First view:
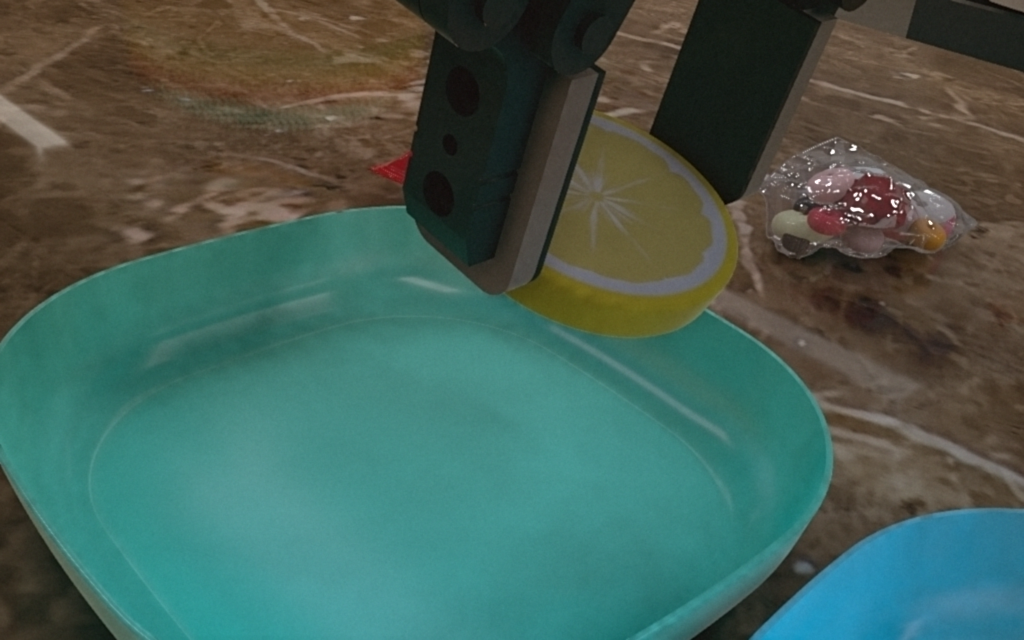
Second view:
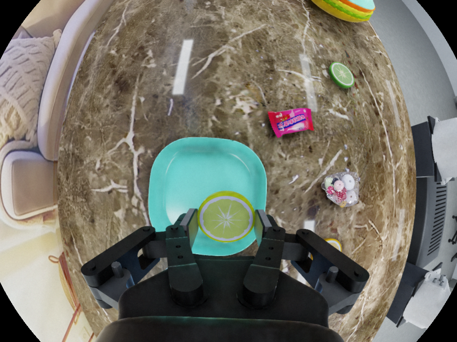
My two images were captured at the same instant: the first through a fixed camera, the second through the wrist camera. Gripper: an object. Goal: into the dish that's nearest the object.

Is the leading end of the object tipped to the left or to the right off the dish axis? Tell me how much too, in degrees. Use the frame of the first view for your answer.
left, 14°
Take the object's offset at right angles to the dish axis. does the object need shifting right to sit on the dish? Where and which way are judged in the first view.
no
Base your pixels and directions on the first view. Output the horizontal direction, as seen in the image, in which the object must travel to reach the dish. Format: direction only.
left
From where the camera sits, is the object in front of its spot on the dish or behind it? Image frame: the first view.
behind
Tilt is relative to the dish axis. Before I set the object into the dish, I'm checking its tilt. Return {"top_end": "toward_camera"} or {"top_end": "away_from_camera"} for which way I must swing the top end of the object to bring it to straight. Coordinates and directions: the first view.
{"top_end": "away_from_camera"}
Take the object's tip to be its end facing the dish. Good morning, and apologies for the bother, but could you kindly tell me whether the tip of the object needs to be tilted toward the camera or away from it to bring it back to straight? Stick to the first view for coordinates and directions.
Toward
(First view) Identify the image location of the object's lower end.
(579, 231)
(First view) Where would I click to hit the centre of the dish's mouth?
(418, 380)
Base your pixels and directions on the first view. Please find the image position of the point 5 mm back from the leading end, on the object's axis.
(590, 209)
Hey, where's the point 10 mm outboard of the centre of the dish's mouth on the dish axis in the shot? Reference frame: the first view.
(421, 331)
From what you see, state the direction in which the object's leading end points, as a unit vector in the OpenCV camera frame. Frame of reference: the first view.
[-0.31, 0.68, 0.66]
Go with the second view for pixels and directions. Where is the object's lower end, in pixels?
(226, 215)
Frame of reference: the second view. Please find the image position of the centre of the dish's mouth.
(204, 198)
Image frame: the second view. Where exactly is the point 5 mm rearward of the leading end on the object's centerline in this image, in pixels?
(226, 218)
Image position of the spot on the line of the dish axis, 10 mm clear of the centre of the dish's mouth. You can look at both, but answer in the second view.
(203, 199)
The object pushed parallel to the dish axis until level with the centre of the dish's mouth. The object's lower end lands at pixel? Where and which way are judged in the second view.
(226, 210)
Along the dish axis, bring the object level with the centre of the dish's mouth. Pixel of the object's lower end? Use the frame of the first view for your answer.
(560, 368)
